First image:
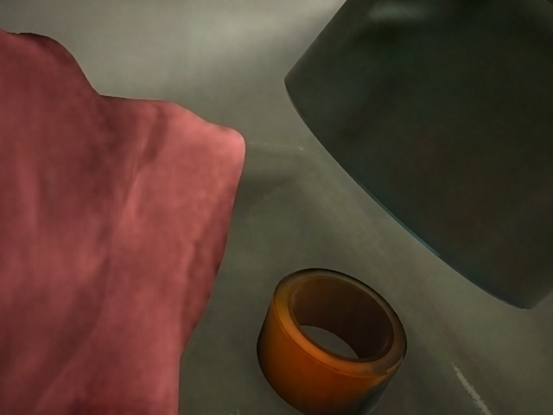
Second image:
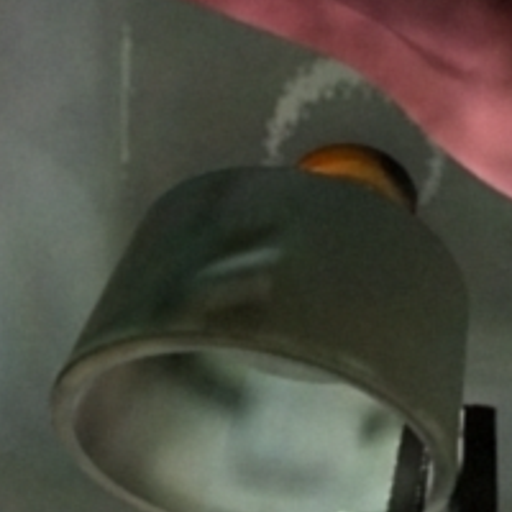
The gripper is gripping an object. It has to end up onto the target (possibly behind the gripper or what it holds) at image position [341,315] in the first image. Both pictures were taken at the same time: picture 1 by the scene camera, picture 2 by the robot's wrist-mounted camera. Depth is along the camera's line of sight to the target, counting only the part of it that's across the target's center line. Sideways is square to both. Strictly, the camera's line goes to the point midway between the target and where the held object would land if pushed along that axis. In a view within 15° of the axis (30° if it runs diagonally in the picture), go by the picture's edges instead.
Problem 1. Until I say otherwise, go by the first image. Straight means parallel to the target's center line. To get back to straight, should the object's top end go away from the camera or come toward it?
Toward
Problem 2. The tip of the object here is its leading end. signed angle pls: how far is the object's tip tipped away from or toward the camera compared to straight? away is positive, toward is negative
-15.2°
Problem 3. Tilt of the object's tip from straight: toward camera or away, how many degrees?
Toward, 15.2°
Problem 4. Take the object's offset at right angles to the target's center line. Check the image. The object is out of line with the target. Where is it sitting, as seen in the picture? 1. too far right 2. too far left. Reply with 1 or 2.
1
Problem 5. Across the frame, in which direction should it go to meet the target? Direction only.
left
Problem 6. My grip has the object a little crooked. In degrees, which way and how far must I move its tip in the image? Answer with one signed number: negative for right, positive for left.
-19.8°
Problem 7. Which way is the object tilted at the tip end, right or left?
Left
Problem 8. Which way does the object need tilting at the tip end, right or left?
Right
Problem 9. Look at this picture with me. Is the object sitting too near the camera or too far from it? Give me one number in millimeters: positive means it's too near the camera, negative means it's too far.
+4.0 mm
